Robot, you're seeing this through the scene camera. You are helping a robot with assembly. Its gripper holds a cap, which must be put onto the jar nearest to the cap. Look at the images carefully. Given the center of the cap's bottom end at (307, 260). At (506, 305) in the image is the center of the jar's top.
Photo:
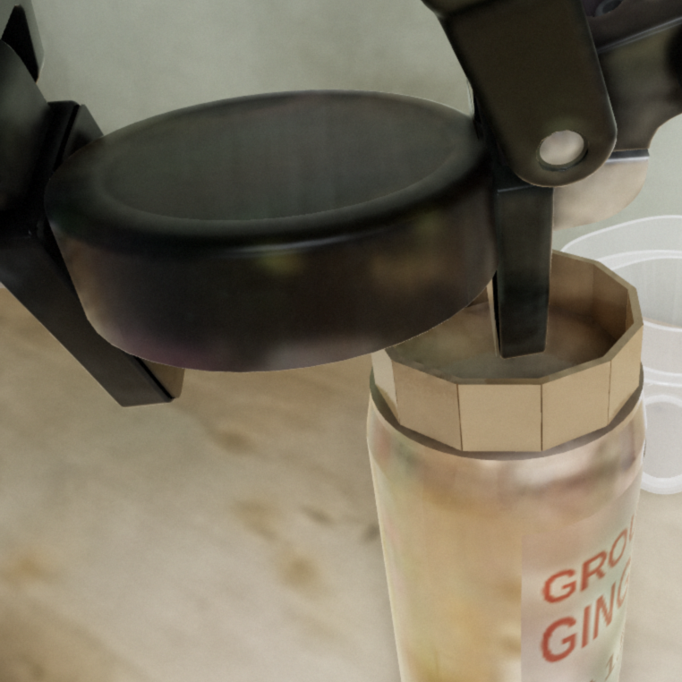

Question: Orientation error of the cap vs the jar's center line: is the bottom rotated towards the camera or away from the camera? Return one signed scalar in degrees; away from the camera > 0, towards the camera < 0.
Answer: 1
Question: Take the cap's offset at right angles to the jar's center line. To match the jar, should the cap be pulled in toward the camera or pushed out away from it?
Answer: Pushed out
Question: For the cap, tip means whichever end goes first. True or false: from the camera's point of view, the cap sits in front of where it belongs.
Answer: True
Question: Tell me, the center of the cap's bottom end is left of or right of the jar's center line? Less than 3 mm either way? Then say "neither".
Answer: left
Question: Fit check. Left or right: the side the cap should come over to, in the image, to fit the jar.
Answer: Right
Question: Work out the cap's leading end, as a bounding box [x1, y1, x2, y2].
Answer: [86, 187, 500, 374]
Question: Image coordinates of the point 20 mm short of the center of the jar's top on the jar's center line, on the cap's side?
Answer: (502, 184)
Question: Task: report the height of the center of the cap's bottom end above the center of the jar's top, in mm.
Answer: 15.9 mm
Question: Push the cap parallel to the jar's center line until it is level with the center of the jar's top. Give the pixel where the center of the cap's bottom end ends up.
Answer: (326, 365)
